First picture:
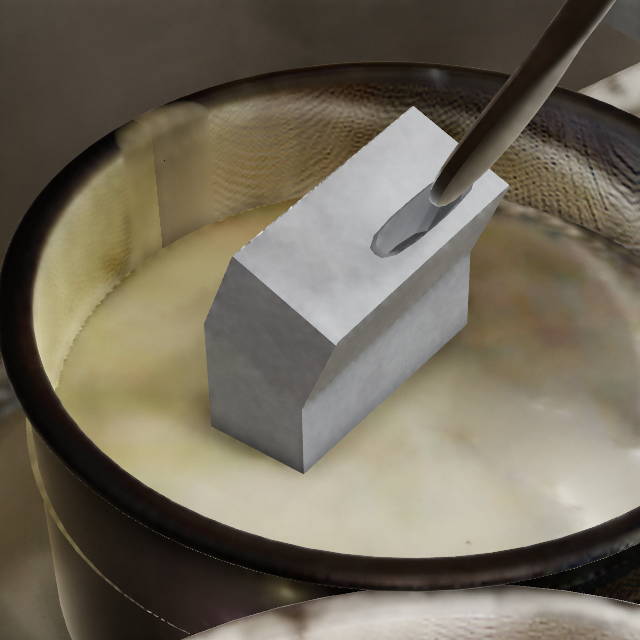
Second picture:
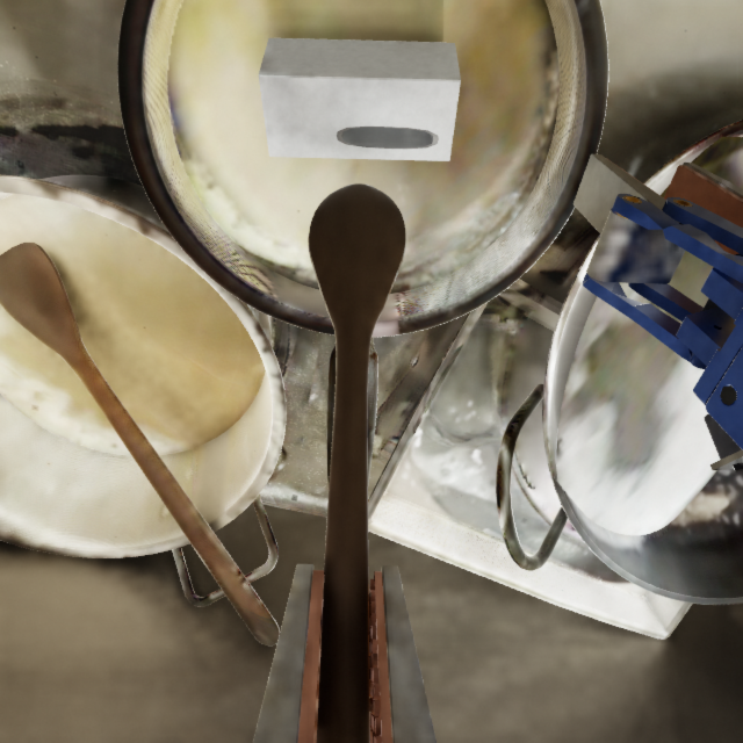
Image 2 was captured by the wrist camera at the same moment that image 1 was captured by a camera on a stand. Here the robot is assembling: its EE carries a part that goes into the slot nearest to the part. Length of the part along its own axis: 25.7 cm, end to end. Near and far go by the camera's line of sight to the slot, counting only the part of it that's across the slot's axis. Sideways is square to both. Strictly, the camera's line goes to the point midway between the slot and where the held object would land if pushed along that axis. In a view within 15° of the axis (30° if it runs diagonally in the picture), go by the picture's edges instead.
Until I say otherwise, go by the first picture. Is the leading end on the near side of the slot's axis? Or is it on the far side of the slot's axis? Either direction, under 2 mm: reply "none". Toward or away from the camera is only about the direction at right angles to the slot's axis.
Near side
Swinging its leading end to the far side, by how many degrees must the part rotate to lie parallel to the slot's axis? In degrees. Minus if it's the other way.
-1
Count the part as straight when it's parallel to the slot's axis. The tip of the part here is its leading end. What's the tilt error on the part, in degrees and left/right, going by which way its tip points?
5° left
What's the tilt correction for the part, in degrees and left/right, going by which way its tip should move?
5° right
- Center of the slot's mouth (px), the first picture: [423, 212]
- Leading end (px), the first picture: [450, 192]
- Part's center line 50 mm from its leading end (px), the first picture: [534, 79]
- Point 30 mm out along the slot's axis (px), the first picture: [459, 145]
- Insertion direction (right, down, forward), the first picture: [-0.27, 0.53, 0.80]
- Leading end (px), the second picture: [359, 187]
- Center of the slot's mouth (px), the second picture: [387, 137]
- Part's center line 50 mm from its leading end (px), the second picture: [357, 278]
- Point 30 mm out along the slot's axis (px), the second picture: [387, 178]
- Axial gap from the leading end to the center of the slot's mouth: 26.3 mm
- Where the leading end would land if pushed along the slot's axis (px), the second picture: [361, 151]
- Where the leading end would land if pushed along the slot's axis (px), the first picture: [418, 250]
